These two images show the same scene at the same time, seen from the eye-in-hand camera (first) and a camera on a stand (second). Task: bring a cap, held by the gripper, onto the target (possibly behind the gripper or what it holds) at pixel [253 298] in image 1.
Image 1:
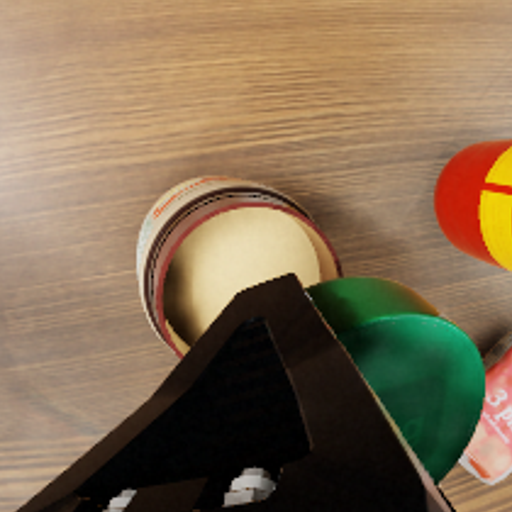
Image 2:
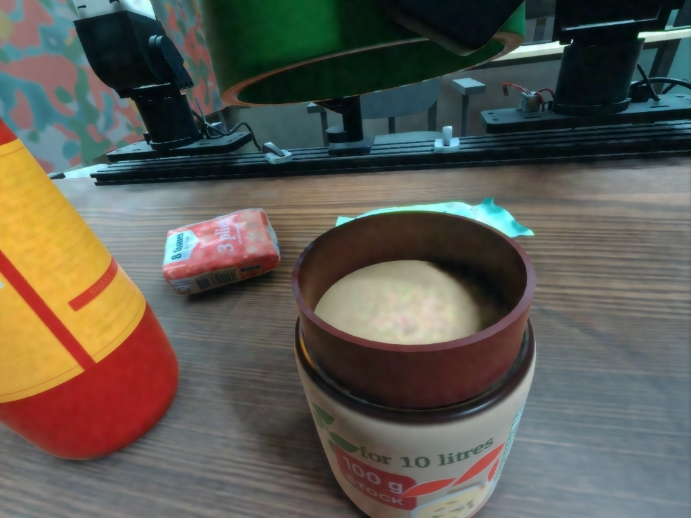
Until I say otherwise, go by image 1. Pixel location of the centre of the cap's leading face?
(334,396)
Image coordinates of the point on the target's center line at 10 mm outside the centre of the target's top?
(260,306)
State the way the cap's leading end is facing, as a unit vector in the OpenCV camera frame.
[-0.43, -0.25, 0.87]
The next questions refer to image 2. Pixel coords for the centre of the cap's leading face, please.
(364,80)
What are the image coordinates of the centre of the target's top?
(405,260)
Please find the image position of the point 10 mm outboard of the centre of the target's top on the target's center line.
(404,226)
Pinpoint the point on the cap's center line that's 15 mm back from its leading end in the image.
(355,5)
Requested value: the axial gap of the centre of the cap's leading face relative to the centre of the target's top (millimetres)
40 mm
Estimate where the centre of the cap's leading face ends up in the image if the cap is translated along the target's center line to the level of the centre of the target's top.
(376,227)
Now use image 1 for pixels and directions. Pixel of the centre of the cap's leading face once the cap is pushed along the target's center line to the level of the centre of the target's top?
(290,346)
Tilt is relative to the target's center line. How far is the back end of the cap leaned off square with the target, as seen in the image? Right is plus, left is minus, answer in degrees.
6°
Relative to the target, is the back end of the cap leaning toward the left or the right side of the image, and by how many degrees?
Toward the right side, 6 degrees
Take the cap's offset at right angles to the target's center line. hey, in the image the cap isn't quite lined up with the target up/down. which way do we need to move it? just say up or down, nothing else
up
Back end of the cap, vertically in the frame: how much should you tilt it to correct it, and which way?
11°, up
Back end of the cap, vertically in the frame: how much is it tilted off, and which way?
11°, down
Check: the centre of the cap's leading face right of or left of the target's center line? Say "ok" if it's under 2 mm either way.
right
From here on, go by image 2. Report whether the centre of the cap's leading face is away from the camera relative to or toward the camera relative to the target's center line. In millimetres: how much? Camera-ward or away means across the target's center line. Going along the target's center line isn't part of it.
away, 19 mm
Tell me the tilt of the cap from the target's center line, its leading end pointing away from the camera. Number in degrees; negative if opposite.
-12
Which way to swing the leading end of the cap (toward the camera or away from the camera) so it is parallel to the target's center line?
away
